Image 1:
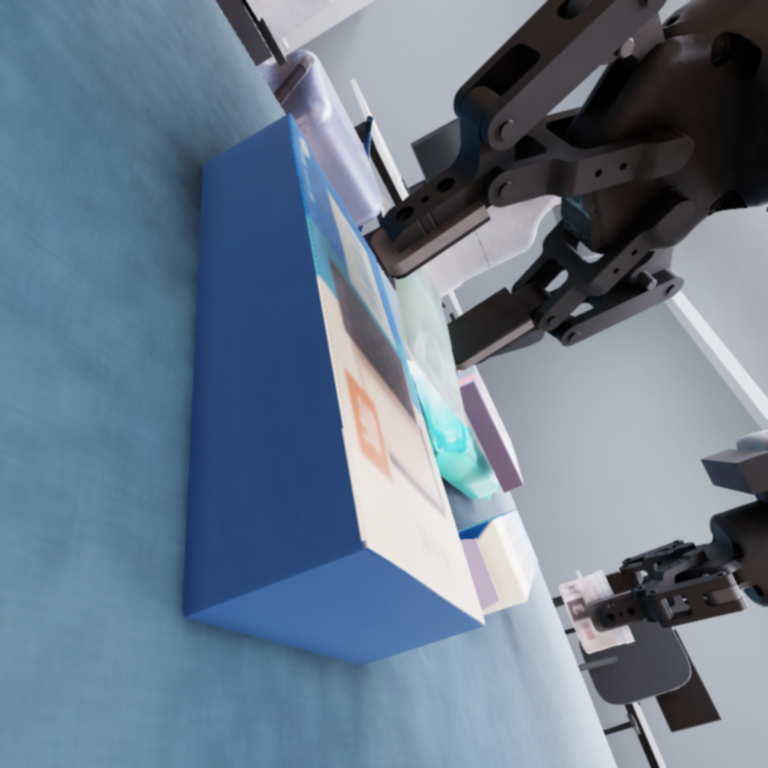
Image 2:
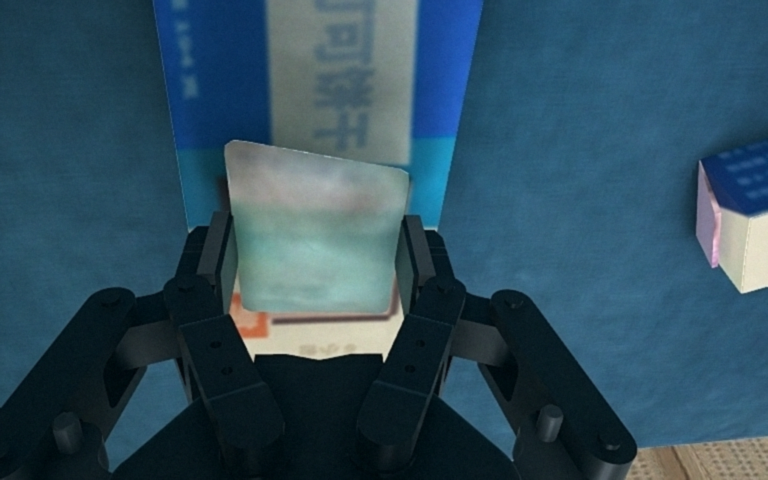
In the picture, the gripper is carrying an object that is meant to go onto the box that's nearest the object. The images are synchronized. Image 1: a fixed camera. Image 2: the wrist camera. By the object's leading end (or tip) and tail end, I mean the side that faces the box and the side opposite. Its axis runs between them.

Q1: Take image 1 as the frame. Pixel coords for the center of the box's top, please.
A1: (375,331)
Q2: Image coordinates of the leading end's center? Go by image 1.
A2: (421,309)
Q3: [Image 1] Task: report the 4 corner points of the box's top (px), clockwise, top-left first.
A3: (289,110), (376,256), (488,624), (369,547)
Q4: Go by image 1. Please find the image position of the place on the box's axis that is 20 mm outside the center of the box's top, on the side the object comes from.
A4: (419,310)
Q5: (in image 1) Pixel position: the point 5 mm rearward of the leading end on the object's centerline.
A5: (432,304)
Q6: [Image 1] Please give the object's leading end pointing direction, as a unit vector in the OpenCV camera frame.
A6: [-0.88, 0.34, 0.33]
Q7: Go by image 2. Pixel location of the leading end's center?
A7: (318,238)
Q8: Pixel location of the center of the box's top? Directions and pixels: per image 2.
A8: (318,198)
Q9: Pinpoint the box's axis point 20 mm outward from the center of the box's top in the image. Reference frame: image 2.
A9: (320,235)
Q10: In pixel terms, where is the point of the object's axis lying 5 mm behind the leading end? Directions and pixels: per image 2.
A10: (318,249)
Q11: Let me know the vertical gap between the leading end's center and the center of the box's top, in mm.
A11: 21 mm
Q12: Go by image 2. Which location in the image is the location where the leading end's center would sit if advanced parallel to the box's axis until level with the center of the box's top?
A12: (316,200)
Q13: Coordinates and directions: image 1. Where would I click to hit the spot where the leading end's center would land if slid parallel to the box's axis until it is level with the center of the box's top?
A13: (374,331)
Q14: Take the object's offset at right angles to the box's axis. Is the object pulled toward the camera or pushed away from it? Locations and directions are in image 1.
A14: pulled
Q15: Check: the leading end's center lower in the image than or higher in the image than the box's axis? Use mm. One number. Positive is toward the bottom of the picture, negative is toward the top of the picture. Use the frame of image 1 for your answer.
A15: 0
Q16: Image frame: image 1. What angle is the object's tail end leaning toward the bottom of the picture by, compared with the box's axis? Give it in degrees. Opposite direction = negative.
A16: 2
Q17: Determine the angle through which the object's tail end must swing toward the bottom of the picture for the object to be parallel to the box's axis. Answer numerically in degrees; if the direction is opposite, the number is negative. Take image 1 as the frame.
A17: -2
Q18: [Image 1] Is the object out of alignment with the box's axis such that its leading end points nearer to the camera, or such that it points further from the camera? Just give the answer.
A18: Further
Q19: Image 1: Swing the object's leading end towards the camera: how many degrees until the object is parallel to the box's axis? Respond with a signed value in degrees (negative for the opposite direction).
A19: 7
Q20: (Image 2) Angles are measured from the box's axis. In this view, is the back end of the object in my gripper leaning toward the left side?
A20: Yes
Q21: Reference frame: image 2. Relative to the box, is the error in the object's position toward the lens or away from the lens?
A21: Away from the lens
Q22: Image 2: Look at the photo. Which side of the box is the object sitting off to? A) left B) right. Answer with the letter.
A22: A
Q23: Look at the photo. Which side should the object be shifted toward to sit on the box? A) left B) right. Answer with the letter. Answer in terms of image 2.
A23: B
